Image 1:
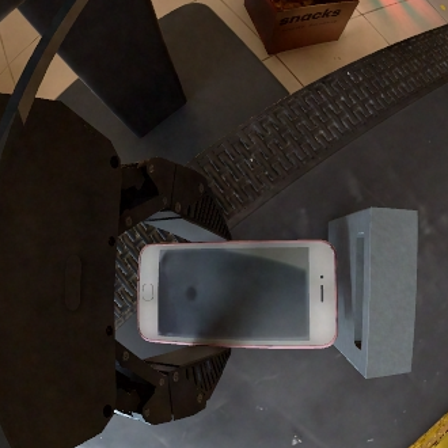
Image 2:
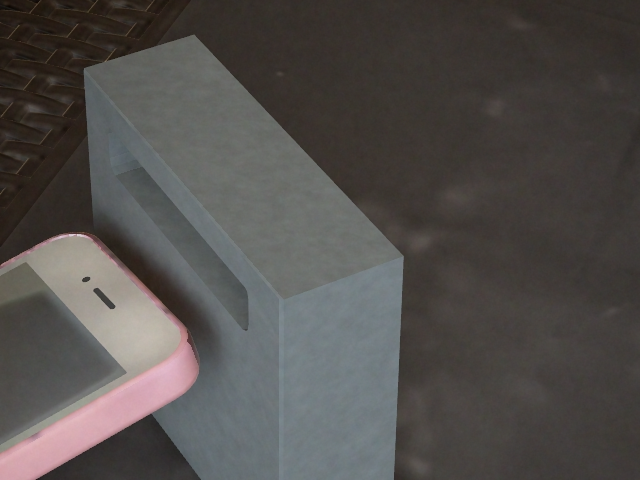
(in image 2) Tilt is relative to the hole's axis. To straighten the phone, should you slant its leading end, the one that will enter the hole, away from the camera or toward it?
away
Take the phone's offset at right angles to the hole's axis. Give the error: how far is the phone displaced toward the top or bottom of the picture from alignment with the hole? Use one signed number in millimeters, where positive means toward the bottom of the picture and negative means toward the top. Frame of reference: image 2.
+12.7 mm
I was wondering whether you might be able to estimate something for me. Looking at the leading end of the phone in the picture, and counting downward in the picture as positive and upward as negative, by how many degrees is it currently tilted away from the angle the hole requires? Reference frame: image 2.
-10°
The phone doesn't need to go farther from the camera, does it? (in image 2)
No, it doesn't.
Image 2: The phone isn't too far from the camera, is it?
Yes, it is.
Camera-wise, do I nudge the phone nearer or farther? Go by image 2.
nearer
